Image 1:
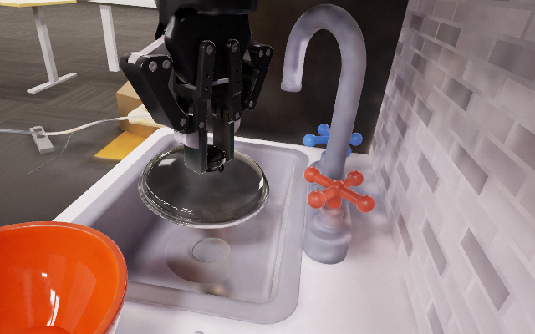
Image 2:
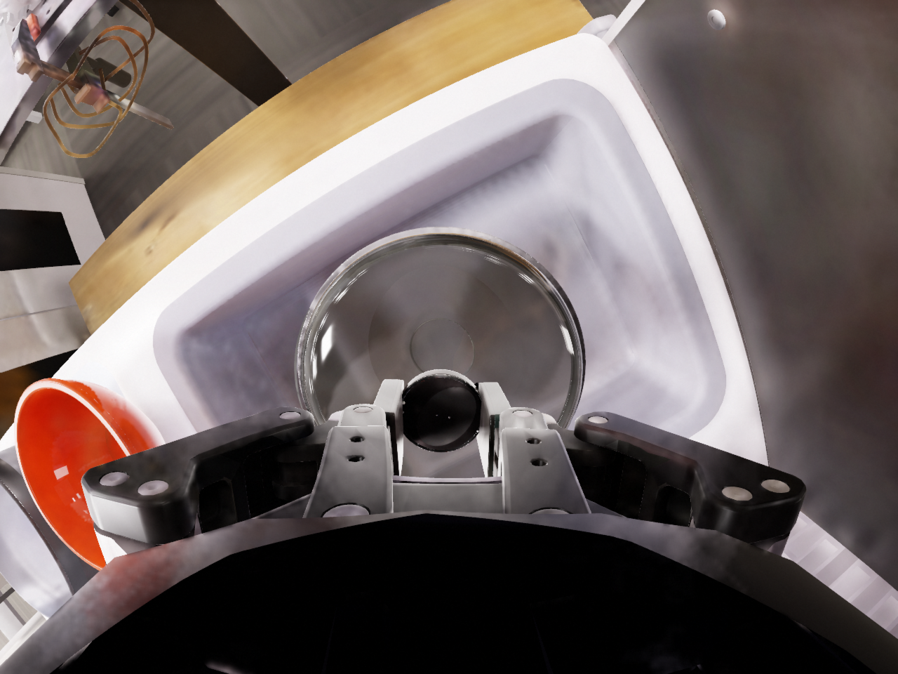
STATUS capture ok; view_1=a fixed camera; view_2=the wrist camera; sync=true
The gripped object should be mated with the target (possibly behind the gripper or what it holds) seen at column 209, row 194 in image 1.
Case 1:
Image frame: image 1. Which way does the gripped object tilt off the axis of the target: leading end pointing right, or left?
left

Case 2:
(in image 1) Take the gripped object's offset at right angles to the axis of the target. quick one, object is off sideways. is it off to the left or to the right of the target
to the left

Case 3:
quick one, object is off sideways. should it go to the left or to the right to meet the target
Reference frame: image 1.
to the right

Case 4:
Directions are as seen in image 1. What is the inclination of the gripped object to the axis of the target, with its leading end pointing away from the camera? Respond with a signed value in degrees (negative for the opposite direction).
5

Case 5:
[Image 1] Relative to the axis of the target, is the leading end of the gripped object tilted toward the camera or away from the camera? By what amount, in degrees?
away, 5°

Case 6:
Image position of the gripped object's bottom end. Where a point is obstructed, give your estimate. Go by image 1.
(206, 184)

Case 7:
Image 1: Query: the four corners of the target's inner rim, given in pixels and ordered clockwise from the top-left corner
(175, 137), (298, 154), (277, 306), (49, 266)

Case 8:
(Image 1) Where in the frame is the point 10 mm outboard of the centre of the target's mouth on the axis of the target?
(209, 185)

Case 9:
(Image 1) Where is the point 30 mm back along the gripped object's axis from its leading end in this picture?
(208, 158)

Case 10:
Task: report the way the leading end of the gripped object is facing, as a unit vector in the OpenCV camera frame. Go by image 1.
[-0.17, 0.83, 0.54]

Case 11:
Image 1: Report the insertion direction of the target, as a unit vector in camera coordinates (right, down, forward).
[-0.08, 0.87, 0.49]

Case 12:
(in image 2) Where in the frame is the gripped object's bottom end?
(441, 376)

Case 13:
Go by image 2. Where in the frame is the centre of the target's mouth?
(444, 376)

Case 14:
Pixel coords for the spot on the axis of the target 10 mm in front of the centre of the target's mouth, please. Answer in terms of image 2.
(444, 382)

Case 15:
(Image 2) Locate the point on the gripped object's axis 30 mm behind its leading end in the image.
(440, 408)

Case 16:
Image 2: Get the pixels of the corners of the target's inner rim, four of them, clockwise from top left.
(170, 341), (579, 102), (709, 399), (337, 583)

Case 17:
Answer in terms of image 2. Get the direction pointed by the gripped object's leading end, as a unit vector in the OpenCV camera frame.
[-0.01, -0.29, 0.96]

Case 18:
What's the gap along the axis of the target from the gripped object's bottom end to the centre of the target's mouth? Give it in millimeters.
10.4 mm

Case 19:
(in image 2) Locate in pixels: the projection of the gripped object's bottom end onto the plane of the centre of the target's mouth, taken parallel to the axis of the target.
(441, 370)

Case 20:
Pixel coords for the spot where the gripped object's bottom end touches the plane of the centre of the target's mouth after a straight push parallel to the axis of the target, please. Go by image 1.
(206, 193)
